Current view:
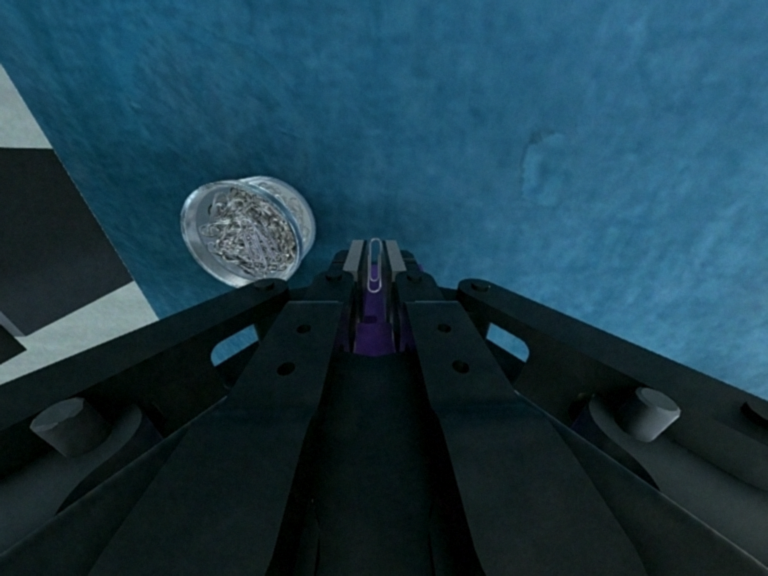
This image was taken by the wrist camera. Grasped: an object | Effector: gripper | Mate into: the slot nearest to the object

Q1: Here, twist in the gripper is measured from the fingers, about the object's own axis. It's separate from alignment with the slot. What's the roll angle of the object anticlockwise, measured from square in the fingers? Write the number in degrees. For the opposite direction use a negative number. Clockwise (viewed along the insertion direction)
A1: 15

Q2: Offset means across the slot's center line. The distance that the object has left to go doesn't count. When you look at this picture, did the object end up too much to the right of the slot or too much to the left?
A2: right

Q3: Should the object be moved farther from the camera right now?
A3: No

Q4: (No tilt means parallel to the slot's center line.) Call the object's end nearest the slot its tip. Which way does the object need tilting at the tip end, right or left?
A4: Right

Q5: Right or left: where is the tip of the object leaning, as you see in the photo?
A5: left

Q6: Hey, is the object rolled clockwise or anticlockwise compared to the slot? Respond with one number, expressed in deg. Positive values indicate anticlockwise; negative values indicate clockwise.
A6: 15

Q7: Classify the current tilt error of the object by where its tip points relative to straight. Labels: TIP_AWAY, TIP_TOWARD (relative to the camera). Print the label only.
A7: TIP_TOWARD

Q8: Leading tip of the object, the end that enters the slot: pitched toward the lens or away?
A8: Toward the lens

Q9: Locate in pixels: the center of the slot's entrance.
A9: (363, 319)

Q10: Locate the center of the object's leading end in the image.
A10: (374, 292)

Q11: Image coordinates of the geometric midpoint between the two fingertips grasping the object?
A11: (374, 265)

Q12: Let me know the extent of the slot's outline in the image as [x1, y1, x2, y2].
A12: [350, 315, 377, 323]

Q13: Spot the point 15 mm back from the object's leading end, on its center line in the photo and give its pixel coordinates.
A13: (374, 265)

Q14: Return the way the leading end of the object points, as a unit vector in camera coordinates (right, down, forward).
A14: [-0.02, 0.93, 0.36]

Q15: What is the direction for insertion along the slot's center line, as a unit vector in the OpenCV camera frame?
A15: [0.00, 0.87, 0.50]

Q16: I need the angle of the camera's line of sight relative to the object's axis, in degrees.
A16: 68

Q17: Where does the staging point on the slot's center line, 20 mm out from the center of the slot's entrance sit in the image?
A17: (362, 283)

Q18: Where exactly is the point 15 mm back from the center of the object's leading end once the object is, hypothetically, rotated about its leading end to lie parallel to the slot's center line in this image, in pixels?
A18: (373, 266)

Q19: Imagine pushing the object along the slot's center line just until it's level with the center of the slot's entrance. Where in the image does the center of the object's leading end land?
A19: (374, 302)

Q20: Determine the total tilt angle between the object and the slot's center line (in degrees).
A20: 9

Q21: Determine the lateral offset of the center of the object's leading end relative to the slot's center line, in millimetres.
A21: 16.0
